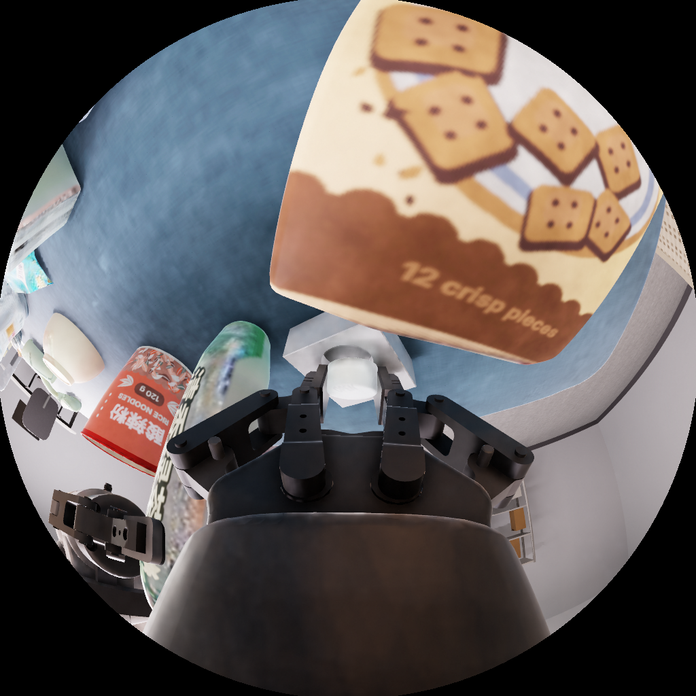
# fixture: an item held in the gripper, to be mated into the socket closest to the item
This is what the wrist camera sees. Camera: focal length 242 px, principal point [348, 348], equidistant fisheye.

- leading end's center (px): [352, 367]
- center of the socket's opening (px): [347, 362]
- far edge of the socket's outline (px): [347, 378]
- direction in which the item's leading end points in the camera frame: [0.03, -0.89, 0.45]
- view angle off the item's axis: 68 deg
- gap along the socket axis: 6.3 mm
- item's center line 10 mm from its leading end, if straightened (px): [352, 381]
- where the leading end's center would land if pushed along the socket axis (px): [352, 360]
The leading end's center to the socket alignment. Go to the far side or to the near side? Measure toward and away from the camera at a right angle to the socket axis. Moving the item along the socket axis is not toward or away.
far side
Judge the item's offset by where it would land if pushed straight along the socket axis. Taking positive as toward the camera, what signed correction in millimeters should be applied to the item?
-3.0 mm
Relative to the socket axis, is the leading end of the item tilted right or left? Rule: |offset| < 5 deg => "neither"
neither
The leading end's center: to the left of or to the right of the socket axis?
right
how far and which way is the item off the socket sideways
3.5 mm right
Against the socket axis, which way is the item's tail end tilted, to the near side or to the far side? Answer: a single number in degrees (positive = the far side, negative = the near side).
16
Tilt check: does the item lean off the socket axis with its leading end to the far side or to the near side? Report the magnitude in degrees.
16 deg to the near side
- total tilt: 16 deg
